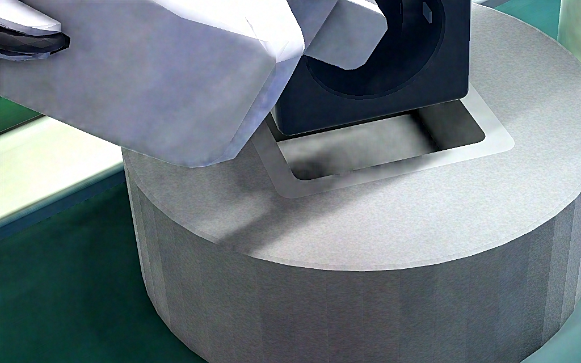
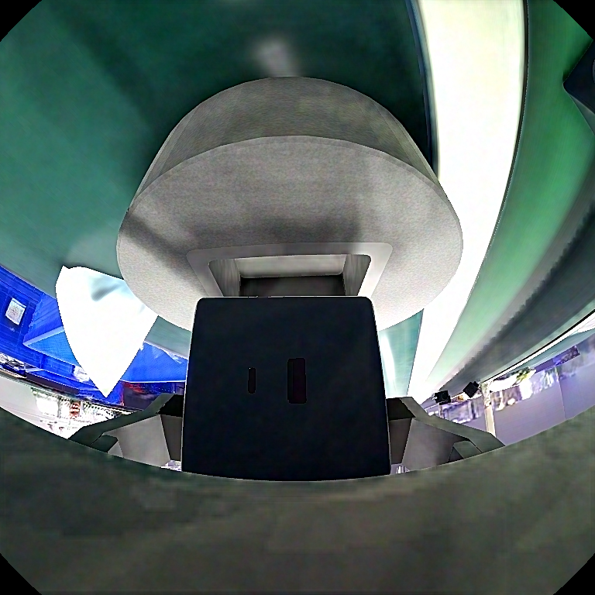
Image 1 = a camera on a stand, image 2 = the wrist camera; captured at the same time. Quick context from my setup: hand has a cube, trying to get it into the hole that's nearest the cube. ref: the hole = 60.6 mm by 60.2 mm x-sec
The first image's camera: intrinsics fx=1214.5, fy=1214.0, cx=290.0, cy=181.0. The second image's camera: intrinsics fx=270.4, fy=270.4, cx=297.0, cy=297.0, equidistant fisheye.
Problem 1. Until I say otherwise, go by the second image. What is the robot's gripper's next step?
Shift the cube 3 mm to the right and 4 mm further from the camera. Then push it straight in.
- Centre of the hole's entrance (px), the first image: (360, 106)
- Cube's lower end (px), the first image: (349, 70)
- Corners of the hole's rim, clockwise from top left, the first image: (243, 75), (416, 40), (489, 140), (295, 182)
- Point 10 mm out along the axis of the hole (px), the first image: (360, 79)
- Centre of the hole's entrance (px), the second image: (291, 296)
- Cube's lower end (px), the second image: (285, 326)
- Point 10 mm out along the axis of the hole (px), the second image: (292, 317)
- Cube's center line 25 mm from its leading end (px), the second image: (285, 388)
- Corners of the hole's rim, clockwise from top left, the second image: (205, 260), (373, 253), (347, 320), (238, 324)
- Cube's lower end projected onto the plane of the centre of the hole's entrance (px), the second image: (284, 291)
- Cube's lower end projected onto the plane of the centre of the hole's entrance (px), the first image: (350, 114)
